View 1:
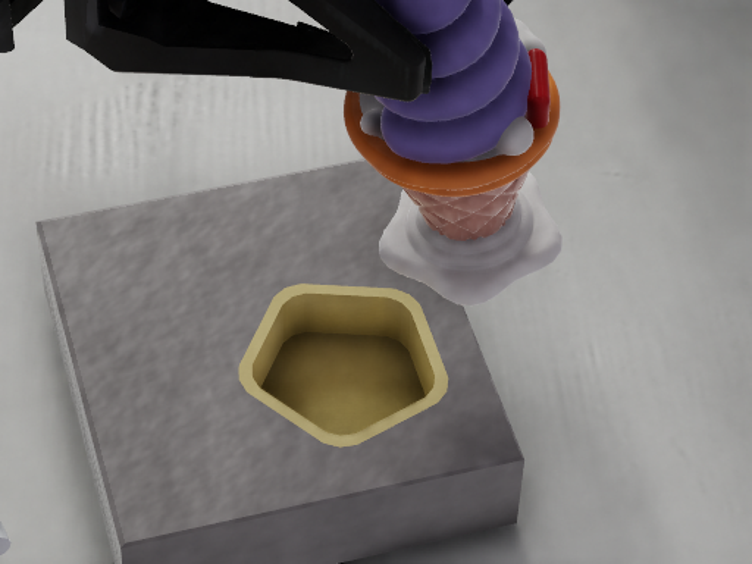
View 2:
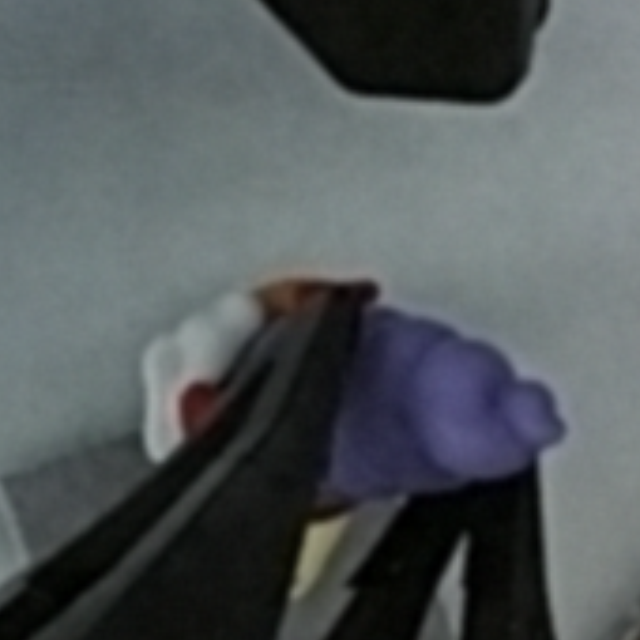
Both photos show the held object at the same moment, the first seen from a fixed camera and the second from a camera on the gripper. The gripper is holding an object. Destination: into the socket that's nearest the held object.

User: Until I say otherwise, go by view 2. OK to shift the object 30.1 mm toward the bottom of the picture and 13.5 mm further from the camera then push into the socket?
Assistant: Not yet. Tilt the object's rear end 8° toward the top of the picture, pivoting on its leading end. Then make that move, and slide it straight in.
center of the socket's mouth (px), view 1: (343, 358)
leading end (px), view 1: (470, 235)
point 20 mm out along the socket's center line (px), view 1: (345, 304)
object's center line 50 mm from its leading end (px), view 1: (452, 83)
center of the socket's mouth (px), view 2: (262, 512)
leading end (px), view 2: (223, 398)
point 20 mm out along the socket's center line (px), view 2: (290, 511)
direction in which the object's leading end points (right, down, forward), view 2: [-0.35, 0.26, 0.90]
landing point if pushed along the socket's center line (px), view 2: (192, 411)
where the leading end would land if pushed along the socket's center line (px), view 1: (464, 309)
